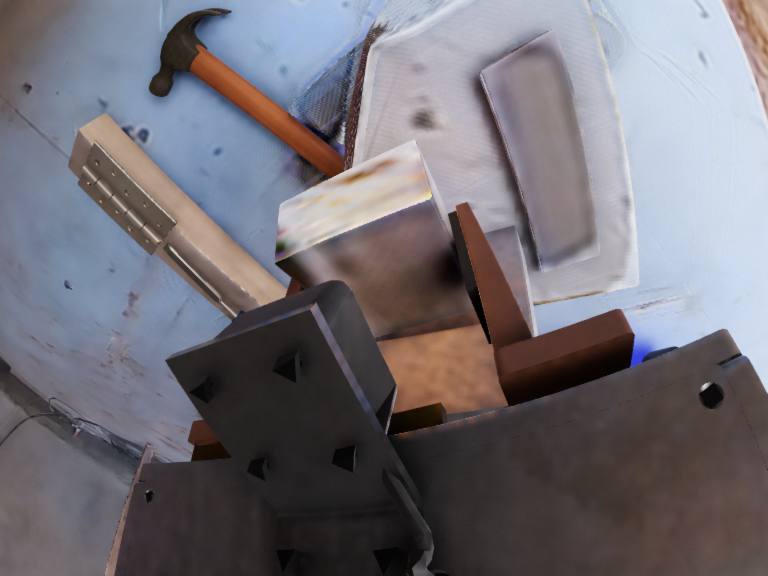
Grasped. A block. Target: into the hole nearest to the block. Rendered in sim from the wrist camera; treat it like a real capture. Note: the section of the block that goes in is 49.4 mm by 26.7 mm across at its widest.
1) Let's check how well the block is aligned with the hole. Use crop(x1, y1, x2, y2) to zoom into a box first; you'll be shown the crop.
crop(250, 90, 580, 420)
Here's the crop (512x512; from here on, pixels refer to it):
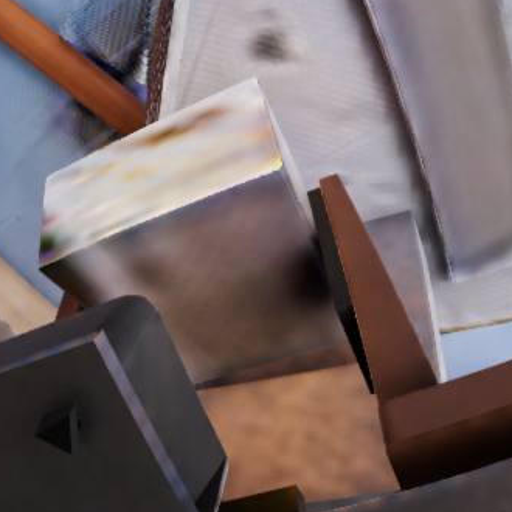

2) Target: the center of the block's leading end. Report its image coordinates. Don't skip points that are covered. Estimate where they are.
(261, 327)

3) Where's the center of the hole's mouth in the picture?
(278, 336)

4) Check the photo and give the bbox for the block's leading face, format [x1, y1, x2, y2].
[177, 260, 358, 394]

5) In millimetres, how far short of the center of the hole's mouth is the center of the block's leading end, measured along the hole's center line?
5 mm

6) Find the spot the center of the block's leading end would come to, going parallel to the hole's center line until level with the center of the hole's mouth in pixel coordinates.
(267, 338)

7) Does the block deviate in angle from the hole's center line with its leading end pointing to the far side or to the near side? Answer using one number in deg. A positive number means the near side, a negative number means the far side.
-18

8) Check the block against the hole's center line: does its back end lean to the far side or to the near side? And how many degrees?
18 degrees to the near side

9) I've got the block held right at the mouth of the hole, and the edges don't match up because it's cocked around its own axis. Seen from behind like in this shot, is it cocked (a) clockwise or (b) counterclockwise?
b

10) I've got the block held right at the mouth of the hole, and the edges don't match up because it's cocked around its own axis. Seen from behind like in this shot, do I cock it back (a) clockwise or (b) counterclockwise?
a

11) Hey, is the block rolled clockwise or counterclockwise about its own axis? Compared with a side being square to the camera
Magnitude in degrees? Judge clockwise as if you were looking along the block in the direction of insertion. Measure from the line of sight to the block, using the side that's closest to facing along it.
22 degrees clockwise

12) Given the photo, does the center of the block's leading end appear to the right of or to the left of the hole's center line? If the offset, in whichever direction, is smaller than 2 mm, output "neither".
left
